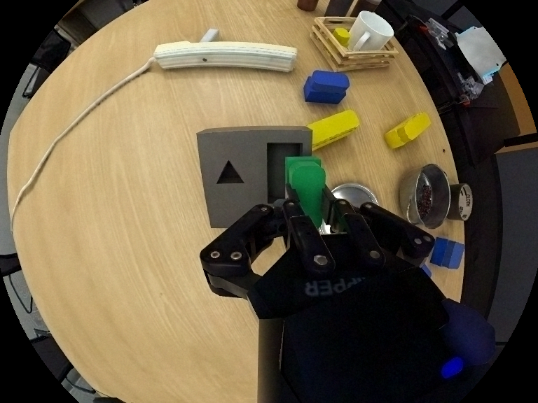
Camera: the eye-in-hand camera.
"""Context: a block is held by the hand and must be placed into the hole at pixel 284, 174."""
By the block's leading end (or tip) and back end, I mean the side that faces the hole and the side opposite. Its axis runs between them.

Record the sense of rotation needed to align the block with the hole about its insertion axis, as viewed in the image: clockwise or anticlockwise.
clockwise
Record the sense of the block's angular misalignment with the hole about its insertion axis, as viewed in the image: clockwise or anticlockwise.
anticlockwise
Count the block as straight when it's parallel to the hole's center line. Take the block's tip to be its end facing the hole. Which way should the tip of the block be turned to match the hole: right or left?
Right
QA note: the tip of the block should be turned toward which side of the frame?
Right
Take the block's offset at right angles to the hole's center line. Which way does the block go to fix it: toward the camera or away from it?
Toward the camera, 16.0 mm.
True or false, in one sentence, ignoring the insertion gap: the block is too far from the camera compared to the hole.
True, it is too far from the camera.
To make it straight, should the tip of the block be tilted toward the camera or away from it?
The tip should be tilted 5° toward the camera.
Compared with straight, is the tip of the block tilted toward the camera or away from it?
The tip is tilted 5° away from the camera.
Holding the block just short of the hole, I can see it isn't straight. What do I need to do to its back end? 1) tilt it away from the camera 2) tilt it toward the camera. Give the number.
1
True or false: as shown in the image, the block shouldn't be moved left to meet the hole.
False
